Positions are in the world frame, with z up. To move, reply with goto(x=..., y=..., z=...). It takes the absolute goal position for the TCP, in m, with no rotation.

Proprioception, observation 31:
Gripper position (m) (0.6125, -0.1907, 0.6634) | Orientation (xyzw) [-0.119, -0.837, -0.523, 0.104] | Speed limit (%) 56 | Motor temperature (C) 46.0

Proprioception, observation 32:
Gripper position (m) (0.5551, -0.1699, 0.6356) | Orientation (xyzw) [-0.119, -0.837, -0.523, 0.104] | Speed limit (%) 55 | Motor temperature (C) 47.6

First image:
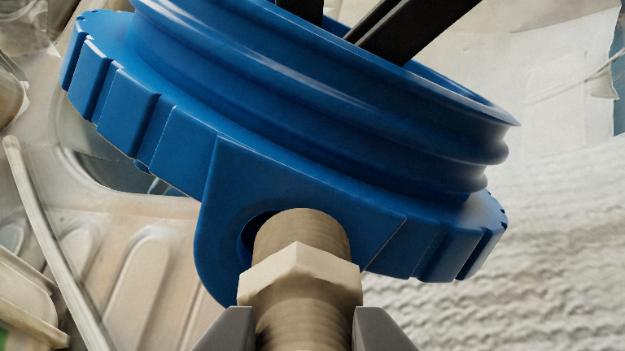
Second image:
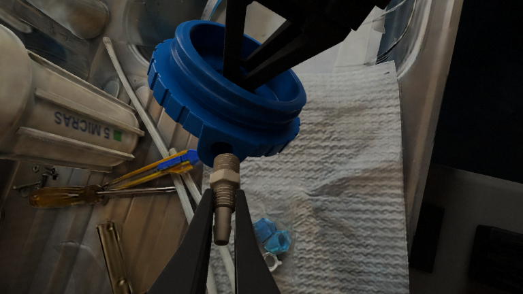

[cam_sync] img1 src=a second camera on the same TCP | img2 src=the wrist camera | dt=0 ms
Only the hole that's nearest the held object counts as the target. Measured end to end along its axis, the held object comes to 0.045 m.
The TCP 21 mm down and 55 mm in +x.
goto(x=0.6101, y=-0.1699, z=0.6146)

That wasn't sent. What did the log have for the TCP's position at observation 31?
(0.6125, -0.1907, 0.6634)
